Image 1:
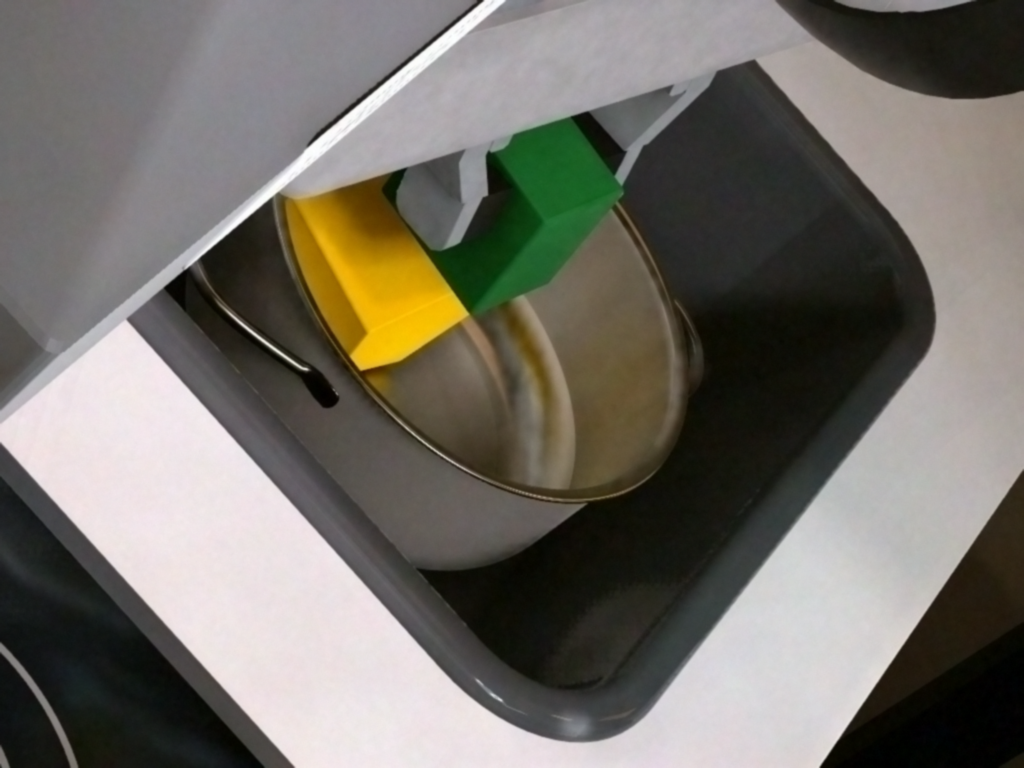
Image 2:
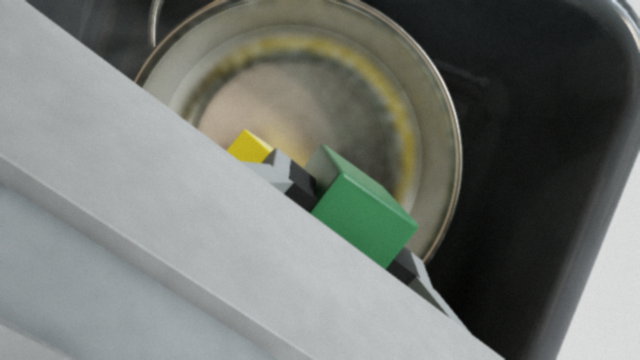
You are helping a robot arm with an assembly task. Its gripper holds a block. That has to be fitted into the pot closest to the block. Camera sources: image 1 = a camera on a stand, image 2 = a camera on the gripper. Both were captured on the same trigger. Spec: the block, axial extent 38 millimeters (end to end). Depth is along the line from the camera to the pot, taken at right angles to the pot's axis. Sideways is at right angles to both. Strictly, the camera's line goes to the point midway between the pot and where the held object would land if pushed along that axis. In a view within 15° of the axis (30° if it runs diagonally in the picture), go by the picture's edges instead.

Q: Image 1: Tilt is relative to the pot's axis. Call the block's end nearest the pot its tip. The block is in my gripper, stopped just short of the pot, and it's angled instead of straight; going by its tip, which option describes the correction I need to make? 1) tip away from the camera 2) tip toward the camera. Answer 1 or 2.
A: 2

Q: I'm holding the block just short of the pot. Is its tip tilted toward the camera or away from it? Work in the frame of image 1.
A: Away from the camera.

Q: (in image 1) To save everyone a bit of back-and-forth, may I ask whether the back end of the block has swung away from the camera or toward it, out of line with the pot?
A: Toward

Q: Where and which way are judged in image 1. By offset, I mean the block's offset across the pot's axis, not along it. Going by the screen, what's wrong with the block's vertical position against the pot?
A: It's high

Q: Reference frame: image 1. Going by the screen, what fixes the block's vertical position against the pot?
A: Bring it lower

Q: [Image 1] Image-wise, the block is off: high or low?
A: High

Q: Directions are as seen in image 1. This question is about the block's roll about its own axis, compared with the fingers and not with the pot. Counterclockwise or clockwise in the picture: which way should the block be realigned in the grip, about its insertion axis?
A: clockwise

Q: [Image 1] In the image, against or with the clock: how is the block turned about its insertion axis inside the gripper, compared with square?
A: against the clock

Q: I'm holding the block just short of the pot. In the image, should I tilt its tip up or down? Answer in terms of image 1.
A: Up

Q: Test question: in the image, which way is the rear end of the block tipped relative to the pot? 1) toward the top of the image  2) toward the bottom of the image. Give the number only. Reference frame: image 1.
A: 1

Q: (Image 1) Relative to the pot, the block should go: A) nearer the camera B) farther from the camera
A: B

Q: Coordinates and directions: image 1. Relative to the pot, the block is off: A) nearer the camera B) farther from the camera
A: A
